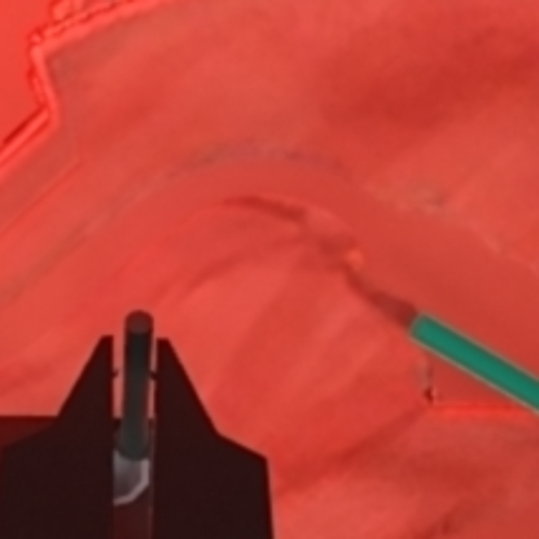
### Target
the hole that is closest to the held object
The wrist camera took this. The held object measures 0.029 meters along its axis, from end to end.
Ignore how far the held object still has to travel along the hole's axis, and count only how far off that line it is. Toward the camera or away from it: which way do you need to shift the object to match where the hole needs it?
Toward
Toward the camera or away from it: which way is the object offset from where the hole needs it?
Away
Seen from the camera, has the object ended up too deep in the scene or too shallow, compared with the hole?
Too deep
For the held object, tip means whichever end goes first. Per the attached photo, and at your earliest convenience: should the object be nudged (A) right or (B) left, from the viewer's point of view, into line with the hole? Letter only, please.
B
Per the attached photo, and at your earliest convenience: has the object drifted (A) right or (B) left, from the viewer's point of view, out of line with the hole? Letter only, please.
A
